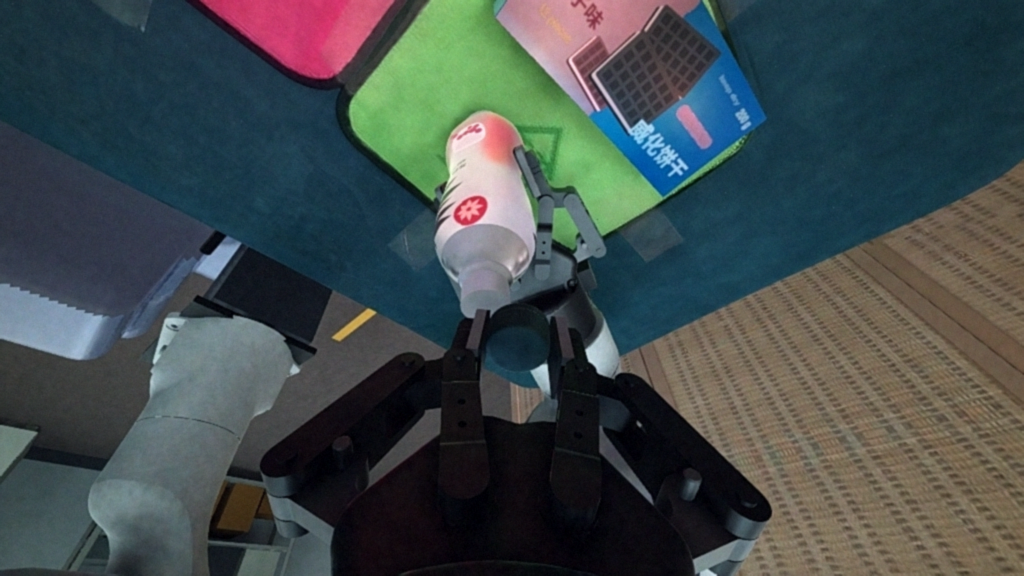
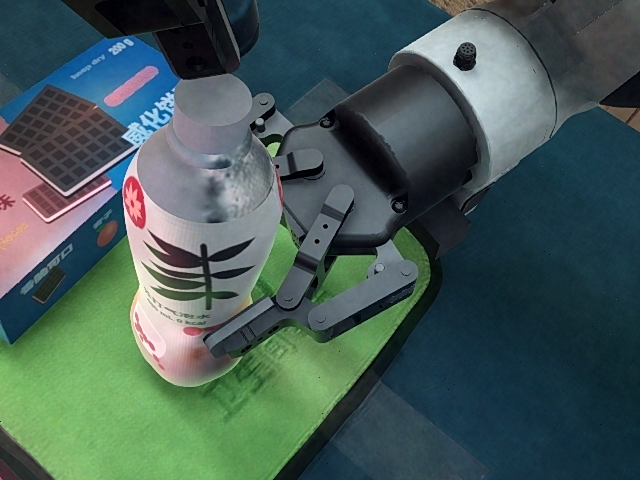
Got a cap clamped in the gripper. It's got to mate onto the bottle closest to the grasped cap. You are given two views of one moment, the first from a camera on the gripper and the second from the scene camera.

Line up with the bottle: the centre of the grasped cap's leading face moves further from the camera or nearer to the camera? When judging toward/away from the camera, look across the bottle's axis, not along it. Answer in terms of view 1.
Nearer

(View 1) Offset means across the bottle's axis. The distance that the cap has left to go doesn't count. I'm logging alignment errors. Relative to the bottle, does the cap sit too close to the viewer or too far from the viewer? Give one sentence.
It sits too far from the viewer.

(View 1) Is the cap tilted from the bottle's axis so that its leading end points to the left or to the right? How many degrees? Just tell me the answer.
Right, 5.2°

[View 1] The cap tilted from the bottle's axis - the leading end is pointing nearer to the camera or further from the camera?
Further

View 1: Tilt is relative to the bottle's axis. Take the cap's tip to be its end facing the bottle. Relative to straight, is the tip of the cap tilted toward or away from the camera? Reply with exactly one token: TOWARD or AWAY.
AWAY
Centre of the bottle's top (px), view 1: (485, 307)
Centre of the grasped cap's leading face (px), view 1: (518, 327)
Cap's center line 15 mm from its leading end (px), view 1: (517, 347)
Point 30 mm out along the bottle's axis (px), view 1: (485, 354)
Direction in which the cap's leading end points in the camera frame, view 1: [0.04, -0.54, 0.84]
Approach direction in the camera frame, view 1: [-0.05, -0.72, 0.69]
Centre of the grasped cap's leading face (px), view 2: (214, 30)
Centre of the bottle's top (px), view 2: (213, 96)
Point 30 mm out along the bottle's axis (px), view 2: (221, 27)
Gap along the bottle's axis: 14 mm
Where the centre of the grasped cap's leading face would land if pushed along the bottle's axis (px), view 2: (211, 62)
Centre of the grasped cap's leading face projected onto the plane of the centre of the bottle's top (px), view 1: (517, 307)

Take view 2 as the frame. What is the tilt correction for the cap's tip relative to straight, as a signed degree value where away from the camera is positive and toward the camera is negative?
-7.7°

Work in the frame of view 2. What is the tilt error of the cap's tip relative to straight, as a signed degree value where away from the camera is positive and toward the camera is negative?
+7.7°
